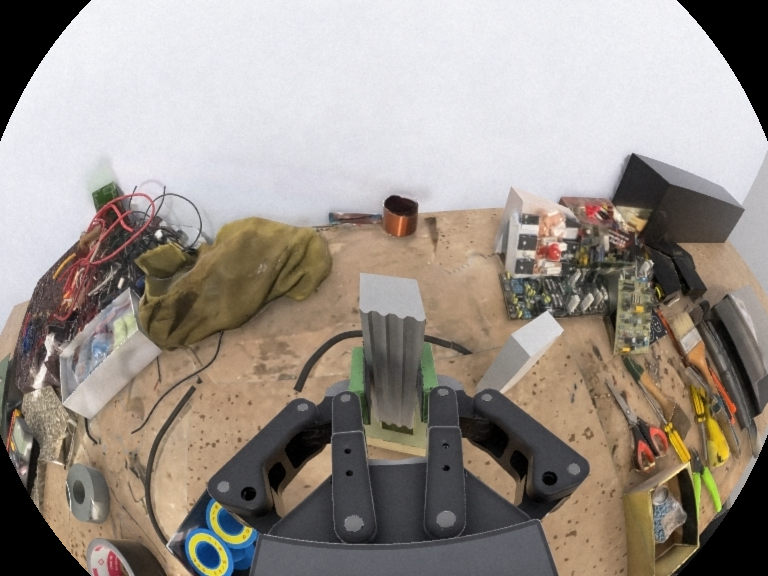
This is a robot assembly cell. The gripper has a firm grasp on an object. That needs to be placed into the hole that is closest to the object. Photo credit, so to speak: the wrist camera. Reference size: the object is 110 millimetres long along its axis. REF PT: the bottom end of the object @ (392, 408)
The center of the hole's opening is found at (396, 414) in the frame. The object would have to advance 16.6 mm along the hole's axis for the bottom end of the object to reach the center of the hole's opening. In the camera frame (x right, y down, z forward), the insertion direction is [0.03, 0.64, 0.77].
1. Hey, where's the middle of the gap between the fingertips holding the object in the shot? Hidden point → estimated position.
(392, 358)
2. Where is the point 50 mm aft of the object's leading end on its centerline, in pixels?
(391, 371)
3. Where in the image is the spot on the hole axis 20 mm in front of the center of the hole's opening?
(397, 407)
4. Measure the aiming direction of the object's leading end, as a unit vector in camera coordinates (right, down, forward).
[0.03, 0.78, 0.62]
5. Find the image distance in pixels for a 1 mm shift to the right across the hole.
1.3
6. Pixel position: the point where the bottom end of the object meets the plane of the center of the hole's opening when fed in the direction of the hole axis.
(392, 414)
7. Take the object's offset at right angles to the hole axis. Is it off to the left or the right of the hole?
left
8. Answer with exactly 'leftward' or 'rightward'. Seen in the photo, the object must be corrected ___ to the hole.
rightward
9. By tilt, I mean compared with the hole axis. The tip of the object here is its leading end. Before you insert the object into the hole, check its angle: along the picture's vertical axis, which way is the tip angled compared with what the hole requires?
Down
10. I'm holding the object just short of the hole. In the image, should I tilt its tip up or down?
Up
